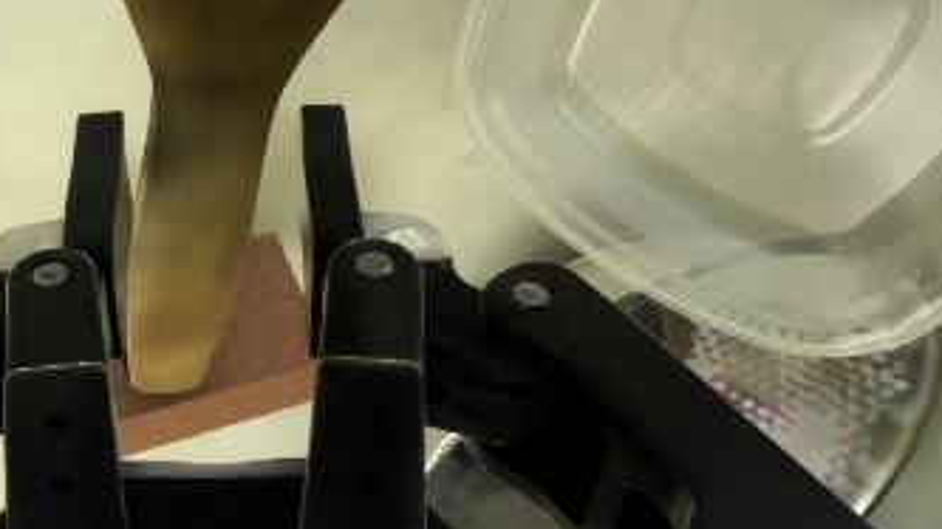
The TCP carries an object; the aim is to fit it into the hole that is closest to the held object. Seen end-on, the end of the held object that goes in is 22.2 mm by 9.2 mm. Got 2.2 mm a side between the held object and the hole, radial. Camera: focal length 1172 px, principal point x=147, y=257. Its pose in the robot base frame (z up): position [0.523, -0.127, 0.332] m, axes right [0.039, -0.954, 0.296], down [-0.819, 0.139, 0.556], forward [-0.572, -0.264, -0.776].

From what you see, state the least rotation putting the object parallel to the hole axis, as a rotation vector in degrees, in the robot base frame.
[0, 8, -3]
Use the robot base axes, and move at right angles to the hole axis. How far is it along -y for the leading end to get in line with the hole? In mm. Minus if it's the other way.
+2.9
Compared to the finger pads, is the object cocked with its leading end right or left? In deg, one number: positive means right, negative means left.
-6
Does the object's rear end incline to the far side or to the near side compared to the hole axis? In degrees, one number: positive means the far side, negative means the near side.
-9
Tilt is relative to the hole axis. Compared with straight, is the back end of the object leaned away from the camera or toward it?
Toward the camera
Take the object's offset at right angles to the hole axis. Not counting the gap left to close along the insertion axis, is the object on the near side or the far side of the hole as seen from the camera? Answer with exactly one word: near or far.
near
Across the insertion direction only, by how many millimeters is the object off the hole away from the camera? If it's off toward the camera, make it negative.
-7.1 mm
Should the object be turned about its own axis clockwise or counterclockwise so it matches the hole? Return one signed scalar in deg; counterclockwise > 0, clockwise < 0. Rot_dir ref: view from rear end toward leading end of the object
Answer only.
+15
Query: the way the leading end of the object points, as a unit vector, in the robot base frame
[-0.82, -0.17, -0.55]
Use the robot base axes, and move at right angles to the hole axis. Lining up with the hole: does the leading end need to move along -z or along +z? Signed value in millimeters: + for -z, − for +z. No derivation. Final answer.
+5.7
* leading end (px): x=164, y=378
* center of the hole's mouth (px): x=168, y=358
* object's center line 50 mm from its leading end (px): x=173, y=329
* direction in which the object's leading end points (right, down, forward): [-0.03, 0.34, 0.94]
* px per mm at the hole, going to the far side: 3.1
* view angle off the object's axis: 14°
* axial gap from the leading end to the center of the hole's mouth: 2.1 mm
